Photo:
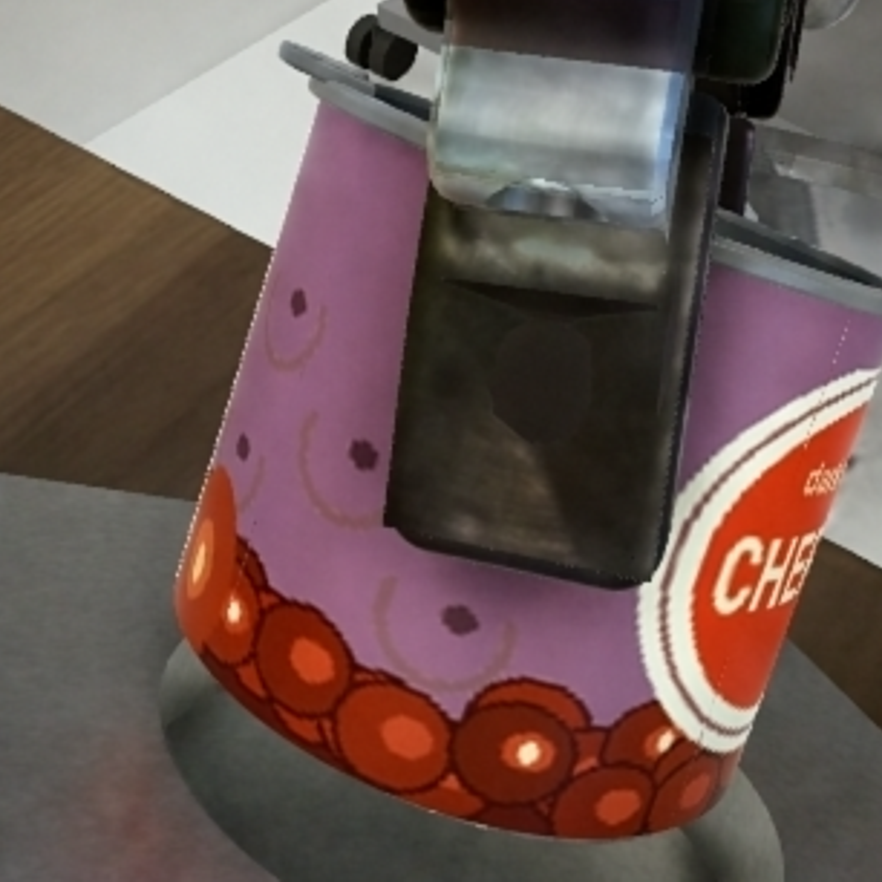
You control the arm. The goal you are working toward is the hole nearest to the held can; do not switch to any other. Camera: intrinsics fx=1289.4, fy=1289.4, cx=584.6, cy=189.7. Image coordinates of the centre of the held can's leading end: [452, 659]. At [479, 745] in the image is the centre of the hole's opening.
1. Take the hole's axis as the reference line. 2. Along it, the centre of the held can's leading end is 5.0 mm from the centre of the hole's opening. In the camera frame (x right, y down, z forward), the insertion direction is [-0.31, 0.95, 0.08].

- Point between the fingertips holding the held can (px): [577, 506]

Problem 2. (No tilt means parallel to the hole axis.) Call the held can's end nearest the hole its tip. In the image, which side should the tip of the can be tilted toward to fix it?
Right
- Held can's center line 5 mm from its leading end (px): [469, 617]
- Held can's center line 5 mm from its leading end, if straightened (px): [467, 616]

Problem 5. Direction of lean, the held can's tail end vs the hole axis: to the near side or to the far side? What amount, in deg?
1° to the far side

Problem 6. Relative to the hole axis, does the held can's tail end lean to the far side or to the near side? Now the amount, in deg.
1° to the far side
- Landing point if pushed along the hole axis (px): [438, 702]

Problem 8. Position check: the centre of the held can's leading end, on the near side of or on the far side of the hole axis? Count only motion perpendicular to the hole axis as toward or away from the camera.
Far side
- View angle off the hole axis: 62°
